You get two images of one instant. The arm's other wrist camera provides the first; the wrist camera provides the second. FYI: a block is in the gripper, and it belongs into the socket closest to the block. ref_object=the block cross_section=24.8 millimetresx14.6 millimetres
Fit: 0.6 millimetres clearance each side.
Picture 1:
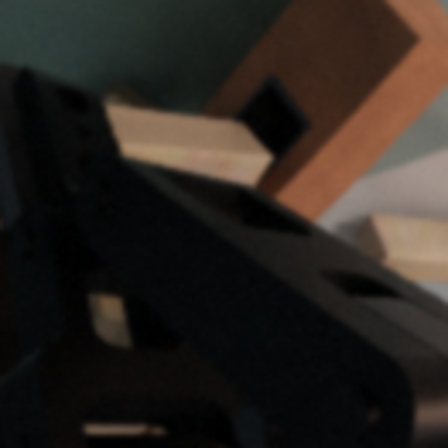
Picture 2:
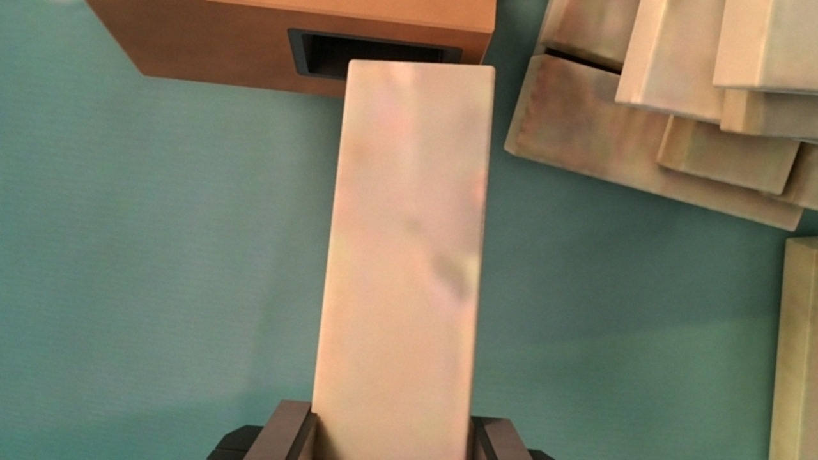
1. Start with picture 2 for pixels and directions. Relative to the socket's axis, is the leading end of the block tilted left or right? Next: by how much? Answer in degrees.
Left, 0.3°
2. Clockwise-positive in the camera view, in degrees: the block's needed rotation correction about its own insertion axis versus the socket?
8.9°
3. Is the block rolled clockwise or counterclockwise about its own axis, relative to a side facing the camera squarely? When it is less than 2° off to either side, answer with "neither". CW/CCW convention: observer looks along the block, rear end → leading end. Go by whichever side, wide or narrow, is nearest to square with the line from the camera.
Counterclockwise
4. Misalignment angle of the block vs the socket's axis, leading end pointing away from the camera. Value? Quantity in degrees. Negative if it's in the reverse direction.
-3.5
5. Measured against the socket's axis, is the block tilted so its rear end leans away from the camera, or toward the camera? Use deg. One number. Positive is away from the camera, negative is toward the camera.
3.5
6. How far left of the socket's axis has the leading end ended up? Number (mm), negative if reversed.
-9
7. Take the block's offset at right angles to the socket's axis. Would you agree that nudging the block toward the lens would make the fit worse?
Yes
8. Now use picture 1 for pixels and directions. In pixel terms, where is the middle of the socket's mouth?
(255, 139)
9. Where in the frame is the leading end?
(232, 176)
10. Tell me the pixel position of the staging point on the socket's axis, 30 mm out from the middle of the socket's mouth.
(174, 136)
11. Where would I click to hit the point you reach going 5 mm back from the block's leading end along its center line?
(219, 176)
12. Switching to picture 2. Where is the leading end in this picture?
(424, 77)
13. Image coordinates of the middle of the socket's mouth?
(374, 62)
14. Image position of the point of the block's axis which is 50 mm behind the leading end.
(398, 363)
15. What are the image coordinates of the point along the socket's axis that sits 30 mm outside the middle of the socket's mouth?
(357, 219)
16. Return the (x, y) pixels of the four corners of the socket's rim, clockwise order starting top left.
(300, 33), (449, 50), (439, 87), (308, 73)
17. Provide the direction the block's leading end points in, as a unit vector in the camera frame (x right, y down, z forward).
[0.09, -0.98, 0.15]
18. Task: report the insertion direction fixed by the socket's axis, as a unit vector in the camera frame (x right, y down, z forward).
[0.09, -0.97, 0.21]
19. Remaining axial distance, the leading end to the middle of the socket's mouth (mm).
4 mm
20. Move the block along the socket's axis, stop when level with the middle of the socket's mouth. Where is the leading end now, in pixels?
(426, 56)
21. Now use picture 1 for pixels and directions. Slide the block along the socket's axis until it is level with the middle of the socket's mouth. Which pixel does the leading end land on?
(242, 176)
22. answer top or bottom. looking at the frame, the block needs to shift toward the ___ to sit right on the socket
top
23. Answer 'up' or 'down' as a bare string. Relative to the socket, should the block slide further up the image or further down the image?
up
